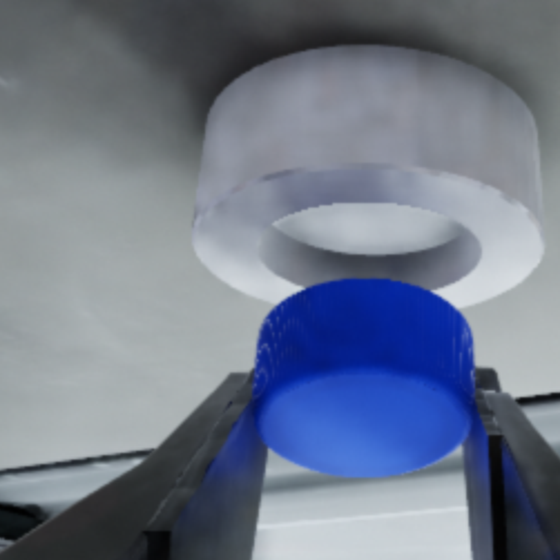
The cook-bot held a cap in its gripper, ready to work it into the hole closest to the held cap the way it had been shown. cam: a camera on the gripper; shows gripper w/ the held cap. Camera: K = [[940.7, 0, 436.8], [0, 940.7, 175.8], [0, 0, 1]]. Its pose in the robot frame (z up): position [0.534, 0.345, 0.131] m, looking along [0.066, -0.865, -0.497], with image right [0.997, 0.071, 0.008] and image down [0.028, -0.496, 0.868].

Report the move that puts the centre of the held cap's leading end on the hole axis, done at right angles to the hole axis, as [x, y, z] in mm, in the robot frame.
[0.2, -2.6, 0.0]

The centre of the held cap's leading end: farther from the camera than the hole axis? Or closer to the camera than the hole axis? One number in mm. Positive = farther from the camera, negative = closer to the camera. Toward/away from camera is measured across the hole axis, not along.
-3

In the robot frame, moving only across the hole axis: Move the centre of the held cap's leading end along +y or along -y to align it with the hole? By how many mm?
-y, 3 mm

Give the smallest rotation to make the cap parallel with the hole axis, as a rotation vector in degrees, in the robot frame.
[16, 0, 0]

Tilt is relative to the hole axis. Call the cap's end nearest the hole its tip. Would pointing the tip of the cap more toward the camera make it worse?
No

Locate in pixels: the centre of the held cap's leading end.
(366, 346)

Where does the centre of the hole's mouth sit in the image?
(370, 254)

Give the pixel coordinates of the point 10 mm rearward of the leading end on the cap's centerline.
(364, 406)

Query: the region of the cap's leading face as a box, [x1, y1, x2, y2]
[257, 278, 473, 404]

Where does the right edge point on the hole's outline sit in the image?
(481, 257)

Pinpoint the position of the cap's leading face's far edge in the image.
(364, 404)

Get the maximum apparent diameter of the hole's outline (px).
225 px

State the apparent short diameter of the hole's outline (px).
95 px

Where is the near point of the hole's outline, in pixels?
(371, 202)

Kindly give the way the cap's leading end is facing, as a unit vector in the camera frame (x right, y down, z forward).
[-0.03, -0.70, 0.71]

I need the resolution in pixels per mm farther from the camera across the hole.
2.7

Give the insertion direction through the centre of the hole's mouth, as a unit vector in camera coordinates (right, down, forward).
[-0.01, -0.87, 0.50]

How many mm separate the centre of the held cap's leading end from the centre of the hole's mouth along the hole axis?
16 mm

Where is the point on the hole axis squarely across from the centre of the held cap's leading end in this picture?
(367, 352)

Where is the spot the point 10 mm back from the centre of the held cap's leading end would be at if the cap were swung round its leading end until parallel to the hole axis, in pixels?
(364, 414)
